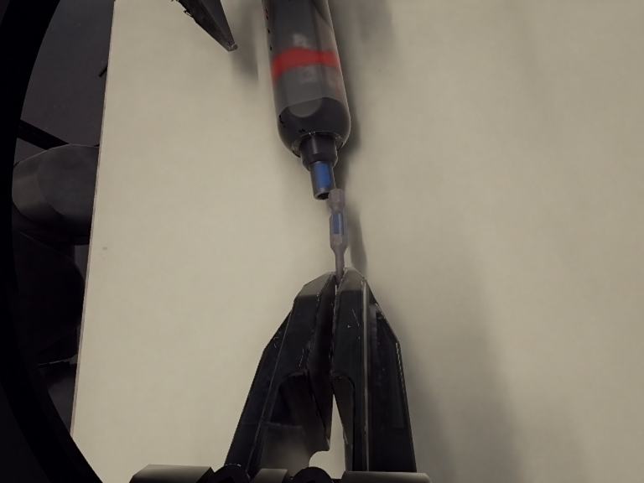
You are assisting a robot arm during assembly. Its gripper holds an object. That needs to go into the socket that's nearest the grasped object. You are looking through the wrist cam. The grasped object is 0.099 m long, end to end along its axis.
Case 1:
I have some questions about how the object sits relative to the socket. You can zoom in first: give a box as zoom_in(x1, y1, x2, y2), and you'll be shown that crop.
zoom_in(290, 160, 400, 270)
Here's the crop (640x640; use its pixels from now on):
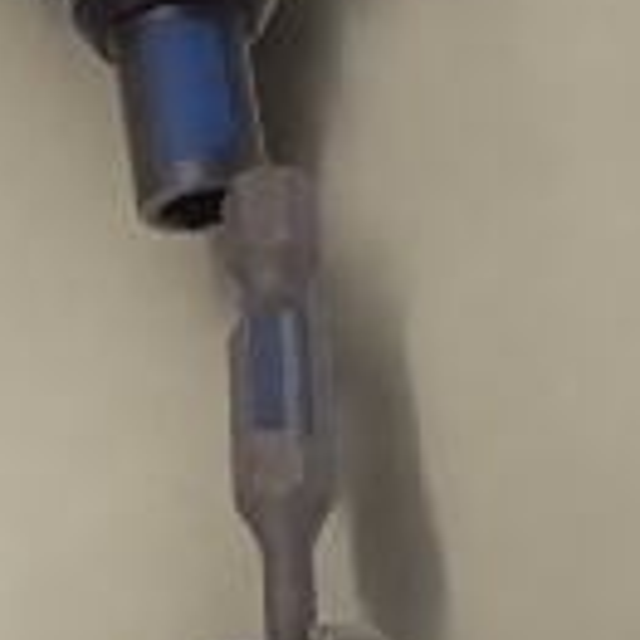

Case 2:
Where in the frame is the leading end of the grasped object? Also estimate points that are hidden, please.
[269, 184]

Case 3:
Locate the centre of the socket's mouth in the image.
[205, 209]

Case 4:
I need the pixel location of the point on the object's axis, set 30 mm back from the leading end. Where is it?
[288, 567]

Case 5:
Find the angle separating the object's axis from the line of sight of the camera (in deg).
57 deg

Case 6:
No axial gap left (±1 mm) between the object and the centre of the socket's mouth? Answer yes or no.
Yes

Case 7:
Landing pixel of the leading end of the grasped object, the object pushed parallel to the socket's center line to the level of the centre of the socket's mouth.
[267, 173]

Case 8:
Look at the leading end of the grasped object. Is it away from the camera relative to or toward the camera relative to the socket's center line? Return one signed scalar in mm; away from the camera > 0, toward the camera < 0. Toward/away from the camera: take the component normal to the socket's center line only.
-4.9

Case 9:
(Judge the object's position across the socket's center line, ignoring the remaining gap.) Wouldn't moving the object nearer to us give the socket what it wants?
No

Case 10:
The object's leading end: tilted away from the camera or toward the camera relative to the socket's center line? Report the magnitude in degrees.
Away, 12 deg

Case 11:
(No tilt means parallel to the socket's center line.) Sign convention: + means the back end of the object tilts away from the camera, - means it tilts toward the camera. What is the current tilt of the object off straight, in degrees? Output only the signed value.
-12
